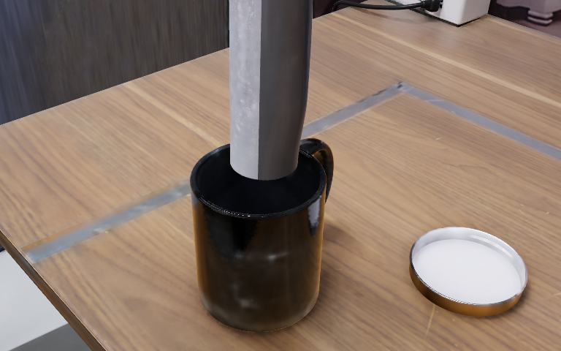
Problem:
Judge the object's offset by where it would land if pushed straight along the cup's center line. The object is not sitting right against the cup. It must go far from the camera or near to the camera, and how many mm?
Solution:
Near to the camera, by 7.4 mm.
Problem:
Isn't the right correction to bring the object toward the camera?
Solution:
Yes
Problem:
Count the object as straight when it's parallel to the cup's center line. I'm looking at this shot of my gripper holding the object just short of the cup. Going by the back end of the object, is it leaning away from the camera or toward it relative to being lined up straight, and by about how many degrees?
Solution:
Away from the camera, 2°
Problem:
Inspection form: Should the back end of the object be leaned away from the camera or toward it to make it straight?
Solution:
The back end should be leaned 2° toward the camera.
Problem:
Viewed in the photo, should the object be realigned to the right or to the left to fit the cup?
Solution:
Left
